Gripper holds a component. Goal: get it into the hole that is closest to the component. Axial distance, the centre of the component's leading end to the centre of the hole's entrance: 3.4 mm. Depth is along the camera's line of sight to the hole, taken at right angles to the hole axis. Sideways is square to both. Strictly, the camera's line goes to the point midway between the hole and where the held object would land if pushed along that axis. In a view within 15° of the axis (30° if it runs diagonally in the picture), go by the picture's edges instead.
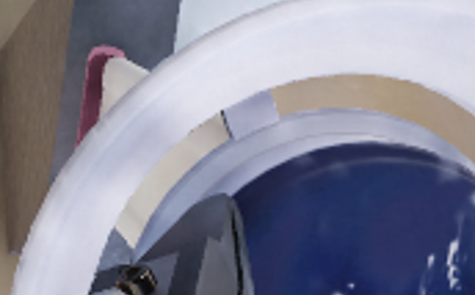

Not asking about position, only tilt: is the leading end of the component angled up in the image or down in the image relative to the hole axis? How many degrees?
up, 6 degrees
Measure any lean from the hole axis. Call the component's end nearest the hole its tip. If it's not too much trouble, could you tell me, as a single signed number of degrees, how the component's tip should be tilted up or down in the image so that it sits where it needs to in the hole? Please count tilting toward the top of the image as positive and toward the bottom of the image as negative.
-6°
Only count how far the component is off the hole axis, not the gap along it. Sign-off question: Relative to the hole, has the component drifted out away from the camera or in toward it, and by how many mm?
Out away from the camera, 2.3 mm
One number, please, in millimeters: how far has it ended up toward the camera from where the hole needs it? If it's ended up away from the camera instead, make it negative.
-2.3 mm
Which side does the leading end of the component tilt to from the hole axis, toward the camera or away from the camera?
away
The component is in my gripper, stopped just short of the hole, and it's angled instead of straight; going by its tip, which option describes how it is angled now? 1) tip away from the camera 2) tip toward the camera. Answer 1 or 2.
1
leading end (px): (107, 127)
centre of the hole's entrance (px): (97, 128)
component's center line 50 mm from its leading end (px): (144, 158)
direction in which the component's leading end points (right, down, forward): [-0.14, -0.18, 0.97]
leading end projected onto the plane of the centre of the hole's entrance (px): (104, 125)
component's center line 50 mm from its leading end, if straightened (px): (160, 149)
